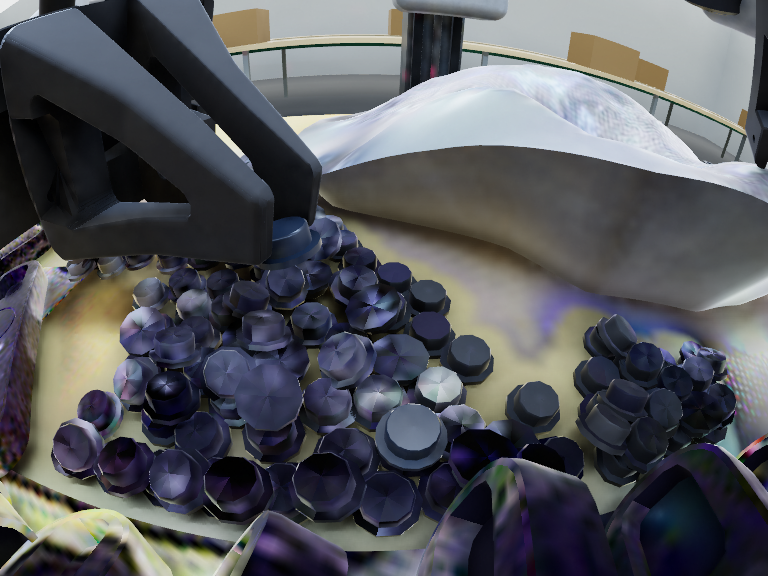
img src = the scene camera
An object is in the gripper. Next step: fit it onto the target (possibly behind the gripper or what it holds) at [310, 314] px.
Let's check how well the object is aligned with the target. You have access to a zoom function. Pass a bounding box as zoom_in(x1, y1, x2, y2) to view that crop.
zoom_in(180, 210, 410, 440)
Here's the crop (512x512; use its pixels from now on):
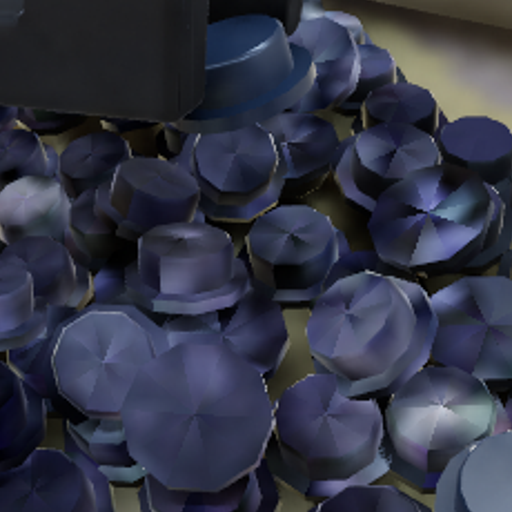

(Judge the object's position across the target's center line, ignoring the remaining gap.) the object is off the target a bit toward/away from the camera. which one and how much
toward, 5 mm

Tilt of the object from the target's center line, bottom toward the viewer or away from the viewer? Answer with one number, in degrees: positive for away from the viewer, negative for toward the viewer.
-9
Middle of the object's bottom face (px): x=241, y=91
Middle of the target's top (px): x=289, y=232
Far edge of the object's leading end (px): x=239, y=61
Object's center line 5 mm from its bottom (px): x=223, y=38
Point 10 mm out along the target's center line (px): x=279, y=161
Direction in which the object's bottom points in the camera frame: [0.16, 0.81, 0.56]
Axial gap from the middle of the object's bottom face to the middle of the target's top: 23 mm
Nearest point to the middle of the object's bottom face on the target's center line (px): x=264, y=53
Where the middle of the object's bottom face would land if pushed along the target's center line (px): x=273, y=273
